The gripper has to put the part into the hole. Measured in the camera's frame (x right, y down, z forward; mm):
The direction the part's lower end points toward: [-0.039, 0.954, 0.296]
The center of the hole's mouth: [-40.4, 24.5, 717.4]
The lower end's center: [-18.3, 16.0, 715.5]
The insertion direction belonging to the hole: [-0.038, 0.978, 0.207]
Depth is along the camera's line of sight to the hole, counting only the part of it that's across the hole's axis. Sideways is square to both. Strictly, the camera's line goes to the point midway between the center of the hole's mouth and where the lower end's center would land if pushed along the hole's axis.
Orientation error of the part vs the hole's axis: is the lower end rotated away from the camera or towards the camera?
away
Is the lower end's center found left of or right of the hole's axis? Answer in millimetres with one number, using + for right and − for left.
21.7
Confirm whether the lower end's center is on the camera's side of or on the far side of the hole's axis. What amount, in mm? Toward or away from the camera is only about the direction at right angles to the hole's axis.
camera's side, 0.8 mm
